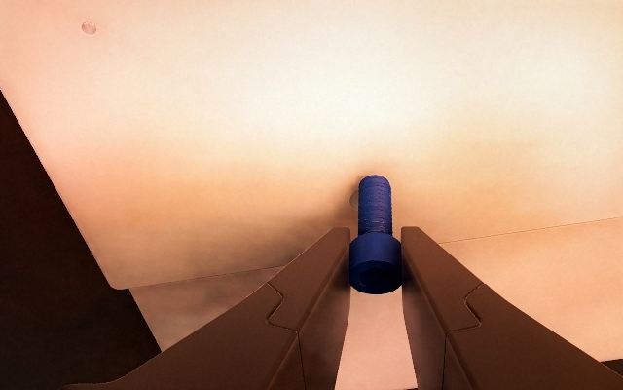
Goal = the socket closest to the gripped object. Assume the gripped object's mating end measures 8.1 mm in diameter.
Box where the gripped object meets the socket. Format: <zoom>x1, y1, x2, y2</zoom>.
<zoom>300, 110, 470, 280</zoom>
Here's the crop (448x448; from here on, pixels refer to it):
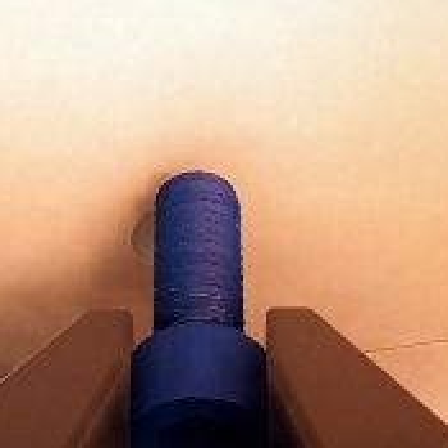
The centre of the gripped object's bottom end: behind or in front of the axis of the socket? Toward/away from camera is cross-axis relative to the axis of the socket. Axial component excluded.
in front
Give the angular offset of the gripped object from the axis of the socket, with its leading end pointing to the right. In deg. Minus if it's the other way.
10
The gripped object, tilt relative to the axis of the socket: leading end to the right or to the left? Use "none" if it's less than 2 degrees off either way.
right
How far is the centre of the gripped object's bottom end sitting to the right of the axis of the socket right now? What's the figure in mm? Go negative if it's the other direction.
2.7
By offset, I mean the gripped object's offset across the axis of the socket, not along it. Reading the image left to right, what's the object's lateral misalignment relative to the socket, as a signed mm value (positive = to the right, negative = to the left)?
+2.7 mm
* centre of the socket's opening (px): (176,236)
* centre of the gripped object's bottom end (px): (197,201)
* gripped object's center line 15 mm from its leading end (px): (198,320)
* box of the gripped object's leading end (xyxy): [154, 170, 240, 231]
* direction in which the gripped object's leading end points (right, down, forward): [0.07, -0.71, 0.70]
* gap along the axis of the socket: 2.7 mm
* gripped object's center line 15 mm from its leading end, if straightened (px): (226,317)
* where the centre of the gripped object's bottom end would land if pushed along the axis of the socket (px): (192,182)
